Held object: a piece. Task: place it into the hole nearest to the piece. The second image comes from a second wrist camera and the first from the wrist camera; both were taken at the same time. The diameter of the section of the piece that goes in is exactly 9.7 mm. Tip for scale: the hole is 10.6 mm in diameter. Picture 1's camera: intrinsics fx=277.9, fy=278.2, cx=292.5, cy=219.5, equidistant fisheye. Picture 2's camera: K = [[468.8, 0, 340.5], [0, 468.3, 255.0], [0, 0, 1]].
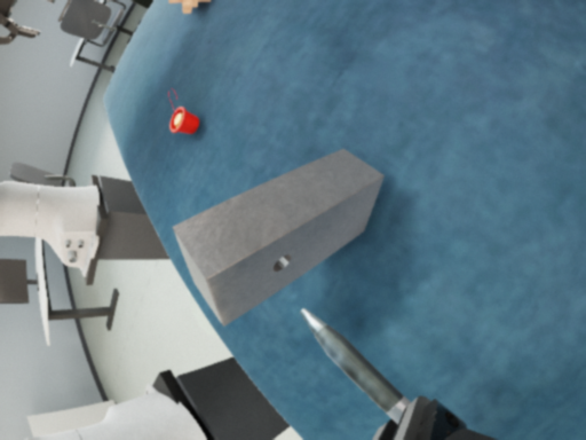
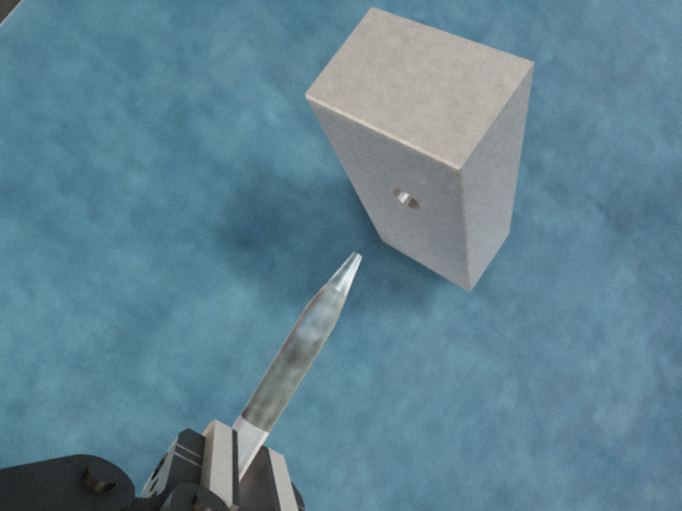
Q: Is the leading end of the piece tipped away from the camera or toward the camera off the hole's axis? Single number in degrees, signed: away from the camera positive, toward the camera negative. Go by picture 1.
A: 6

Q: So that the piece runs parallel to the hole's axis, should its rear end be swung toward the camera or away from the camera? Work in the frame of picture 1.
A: Away

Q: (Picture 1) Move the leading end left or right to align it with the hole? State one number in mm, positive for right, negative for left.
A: 7.7

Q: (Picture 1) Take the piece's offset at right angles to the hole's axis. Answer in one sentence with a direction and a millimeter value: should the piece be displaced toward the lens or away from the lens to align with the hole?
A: It should be displaced 4.3 mm away from the lens.

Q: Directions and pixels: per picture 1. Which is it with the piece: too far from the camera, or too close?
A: Too close to the camera, 4.3 mm.
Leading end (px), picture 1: [302, 310]
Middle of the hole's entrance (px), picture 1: [282, 263]
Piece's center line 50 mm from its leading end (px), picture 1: [387, 396]
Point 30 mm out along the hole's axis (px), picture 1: [325, 308]
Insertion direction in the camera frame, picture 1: [-0.64, -0.59, 0.49]
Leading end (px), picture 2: [357, 254]
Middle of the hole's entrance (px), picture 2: [406, 199]
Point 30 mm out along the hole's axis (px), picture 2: [351, 276]
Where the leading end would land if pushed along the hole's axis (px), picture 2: [404, 188]
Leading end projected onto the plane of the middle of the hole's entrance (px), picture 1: [267, 271]
